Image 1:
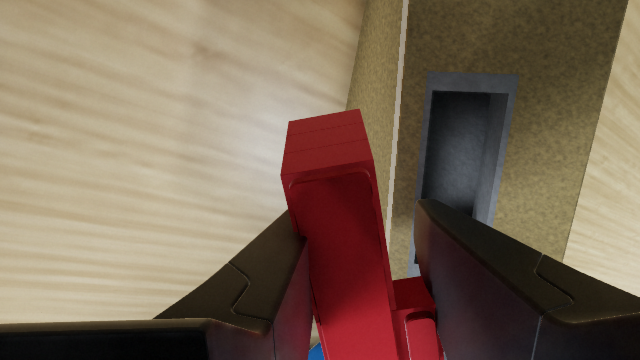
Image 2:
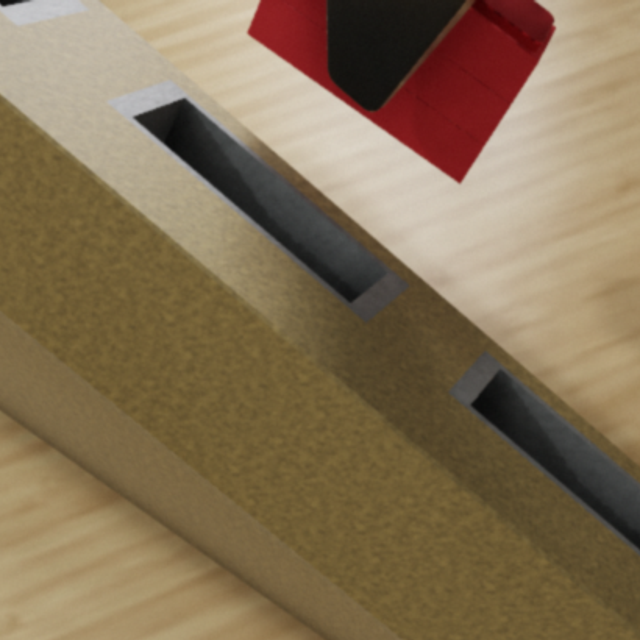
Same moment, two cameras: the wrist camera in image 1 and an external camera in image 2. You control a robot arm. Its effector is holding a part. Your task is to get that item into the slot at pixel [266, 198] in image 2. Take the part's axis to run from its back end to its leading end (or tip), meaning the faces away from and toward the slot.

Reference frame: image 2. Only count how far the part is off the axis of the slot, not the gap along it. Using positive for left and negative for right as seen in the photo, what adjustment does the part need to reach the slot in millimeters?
+6.8 mm

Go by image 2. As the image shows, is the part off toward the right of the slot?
Yes

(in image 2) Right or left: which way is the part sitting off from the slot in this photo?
right

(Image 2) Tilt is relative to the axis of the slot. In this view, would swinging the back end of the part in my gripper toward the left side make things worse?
Yes

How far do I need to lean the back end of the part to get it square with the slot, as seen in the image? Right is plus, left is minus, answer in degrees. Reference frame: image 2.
2°

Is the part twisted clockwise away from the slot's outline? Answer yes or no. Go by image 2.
No

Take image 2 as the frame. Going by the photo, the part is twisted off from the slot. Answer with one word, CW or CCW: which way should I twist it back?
CW

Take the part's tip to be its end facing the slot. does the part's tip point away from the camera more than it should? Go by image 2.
yes

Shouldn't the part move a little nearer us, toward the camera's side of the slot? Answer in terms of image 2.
Yes

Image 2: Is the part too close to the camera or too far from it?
Too far

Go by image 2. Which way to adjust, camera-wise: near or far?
Near.
